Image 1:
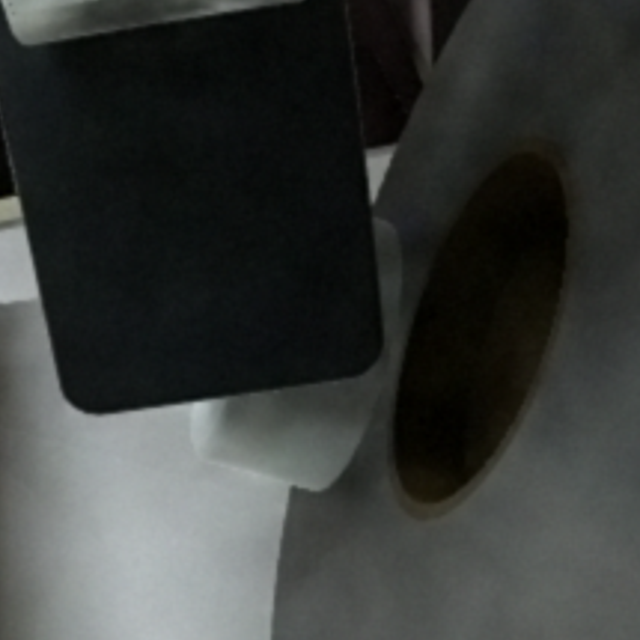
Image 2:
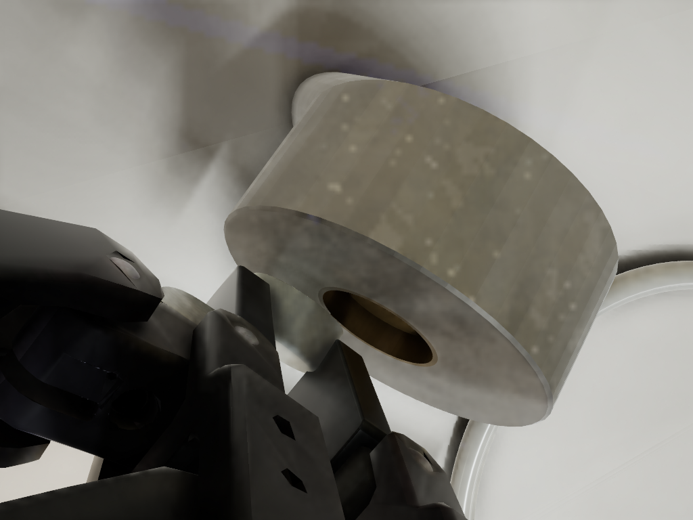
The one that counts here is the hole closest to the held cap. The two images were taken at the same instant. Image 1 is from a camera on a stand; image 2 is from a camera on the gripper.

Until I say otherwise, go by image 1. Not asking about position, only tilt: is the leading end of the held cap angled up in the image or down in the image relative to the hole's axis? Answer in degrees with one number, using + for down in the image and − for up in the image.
-3.3

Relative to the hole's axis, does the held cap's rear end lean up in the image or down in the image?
down

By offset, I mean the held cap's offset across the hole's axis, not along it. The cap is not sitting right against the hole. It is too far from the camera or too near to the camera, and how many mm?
Too far from the camera, by 16 mm.

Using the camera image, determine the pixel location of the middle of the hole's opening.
[472, 325]

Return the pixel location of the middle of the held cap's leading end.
[349, 355]

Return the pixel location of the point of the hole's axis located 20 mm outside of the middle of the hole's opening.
[193, 228]

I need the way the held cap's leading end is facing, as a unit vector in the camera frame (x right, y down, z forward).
[0.97, 0.25, -0.01]

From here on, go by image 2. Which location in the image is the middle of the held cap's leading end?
[297, 304]

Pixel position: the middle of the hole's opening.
[376, 328]

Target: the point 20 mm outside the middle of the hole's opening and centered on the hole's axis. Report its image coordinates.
[323, 415]

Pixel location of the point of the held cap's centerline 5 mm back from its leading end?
[284, 324]

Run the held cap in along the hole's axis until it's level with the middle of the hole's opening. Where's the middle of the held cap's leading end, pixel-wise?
[305, 292]

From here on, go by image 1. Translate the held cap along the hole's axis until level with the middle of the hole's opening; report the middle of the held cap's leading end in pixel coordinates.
[382, 366]

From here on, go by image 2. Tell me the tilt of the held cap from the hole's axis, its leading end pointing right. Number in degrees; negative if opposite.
0.7

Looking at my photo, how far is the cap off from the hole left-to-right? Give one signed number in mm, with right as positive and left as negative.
-16 mm
